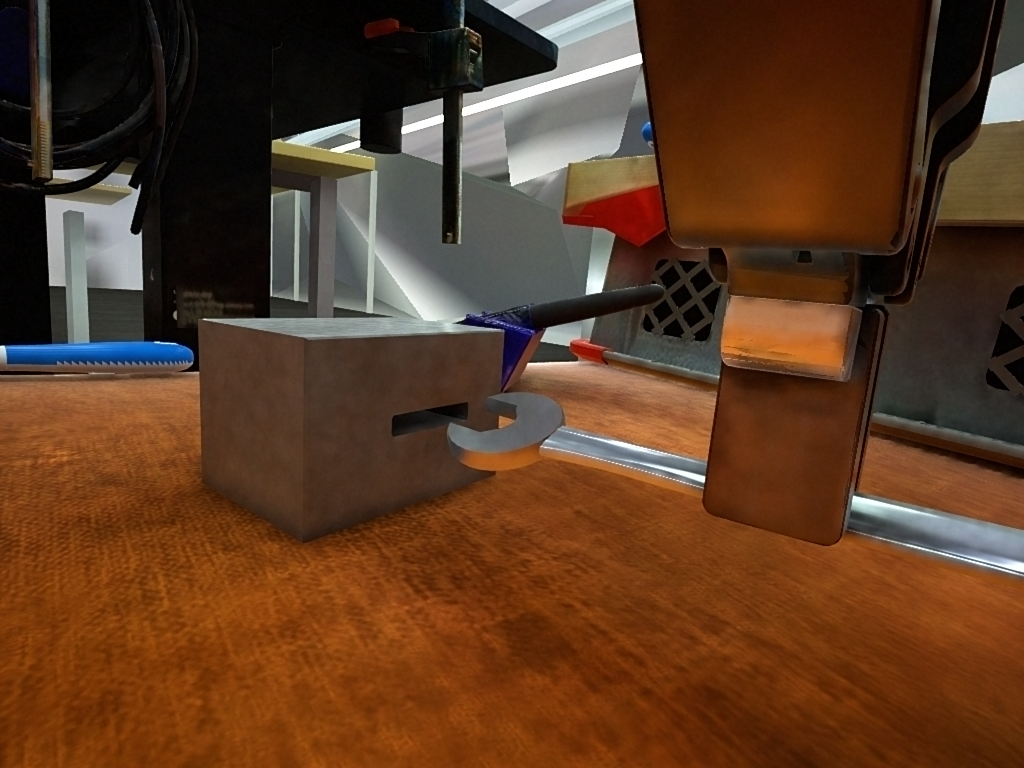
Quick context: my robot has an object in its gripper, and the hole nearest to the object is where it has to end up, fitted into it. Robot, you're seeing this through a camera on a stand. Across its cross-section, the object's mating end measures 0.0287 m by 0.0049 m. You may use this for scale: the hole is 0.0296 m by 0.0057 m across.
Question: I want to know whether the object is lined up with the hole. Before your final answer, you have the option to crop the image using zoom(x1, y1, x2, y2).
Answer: zoom(220, 240, 700, 720)
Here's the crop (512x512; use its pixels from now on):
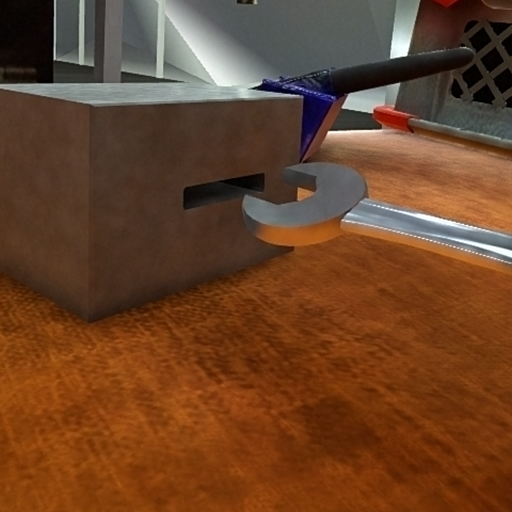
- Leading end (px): (262, 189)
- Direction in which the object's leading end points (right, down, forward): [-0.79, -0.16, 0.59]
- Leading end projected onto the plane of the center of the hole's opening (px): (220, 179)

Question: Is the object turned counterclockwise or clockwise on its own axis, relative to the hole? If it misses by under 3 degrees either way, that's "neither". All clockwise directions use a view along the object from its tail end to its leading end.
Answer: Counterclockwise

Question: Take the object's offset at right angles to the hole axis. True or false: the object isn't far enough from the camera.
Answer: True
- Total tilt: 1 degree
